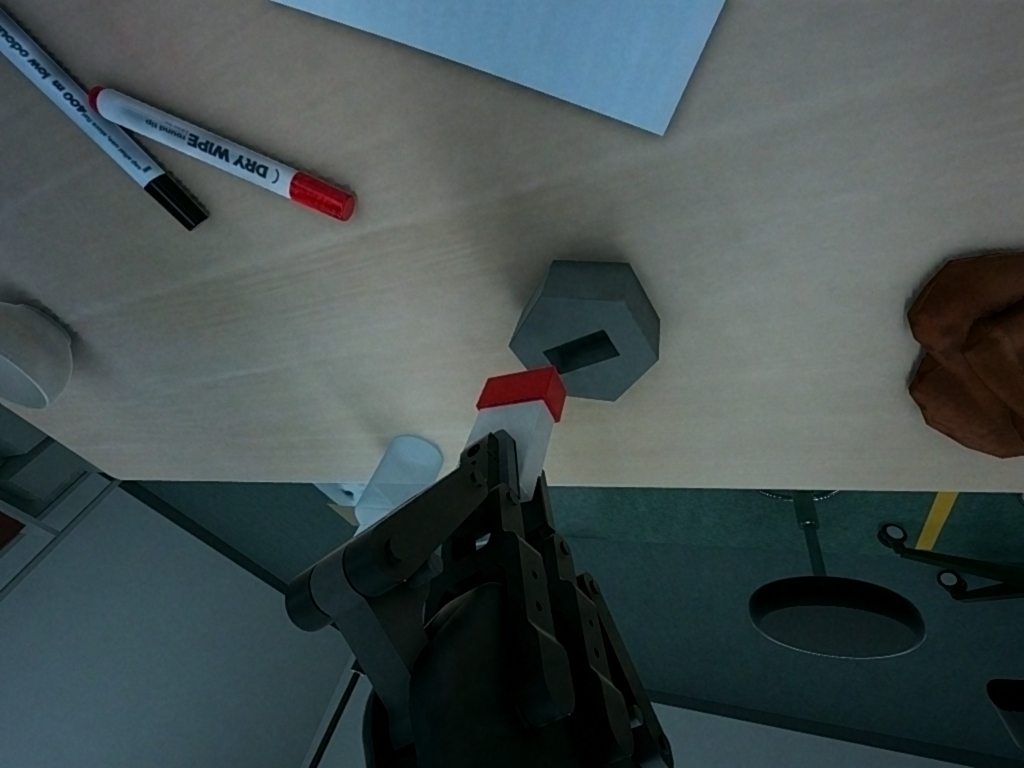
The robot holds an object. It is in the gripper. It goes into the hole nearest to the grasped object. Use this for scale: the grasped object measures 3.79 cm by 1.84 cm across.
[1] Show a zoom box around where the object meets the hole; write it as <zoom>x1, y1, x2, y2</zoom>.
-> <zoom>410, 220, 700, 510</zoom>
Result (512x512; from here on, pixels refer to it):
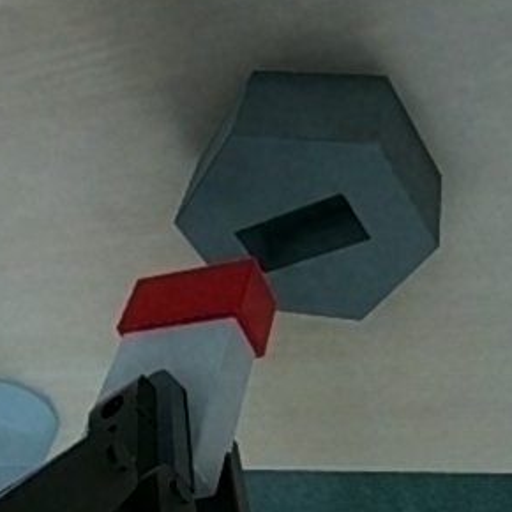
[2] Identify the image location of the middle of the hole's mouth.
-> (300, 235)
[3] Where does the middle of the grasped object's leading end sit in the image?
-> (206, 290)
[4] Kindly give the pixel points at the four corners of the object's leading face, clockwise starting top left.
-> (136, 277), (254, 255), (278, 303), (163, 321)
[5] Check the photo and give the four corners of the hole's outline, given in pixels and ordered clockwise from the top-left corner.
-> (233, 232), (342, 192), (371, 239), (264, 273)
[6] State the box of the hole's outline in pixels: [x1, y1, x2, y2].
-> [233, 192, 371, 273]
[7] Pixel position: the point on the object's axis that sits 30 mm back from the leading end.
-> (180, 368)
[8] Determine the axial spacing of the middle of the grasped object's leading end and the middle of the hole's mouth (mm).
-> 34.7 mm
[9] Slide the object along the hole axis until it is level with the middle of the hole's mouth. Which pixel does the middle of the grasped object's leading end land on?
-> (230, 215)
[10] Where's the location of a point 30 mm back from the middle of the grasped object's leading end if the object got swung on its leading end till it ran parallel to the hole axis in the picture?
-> (180, 369)
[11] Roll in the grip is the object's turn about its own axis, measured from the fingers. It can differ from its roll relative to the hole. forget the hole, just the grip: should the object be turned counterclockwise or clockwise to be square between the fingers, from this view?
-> counterclockwise
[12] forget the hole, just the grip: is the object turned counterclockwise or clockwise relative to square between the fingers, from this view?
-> clockwise
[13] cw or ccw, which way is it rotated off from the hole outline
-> cw
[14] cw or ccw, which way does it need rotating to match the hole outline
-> ccw
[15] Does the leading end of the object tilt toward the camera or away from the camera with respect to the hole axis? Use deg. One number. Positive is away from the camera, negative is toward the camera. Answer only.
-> +1
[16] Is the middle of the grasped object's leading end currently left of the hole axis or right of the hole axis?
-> left
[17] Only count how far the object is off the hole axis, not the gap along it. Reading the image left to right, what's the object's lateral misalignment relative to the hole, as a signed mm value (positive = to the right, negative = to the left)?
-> -23.0 mm
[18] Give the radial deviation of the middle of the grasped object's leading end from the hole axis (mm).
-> 23.0 mm
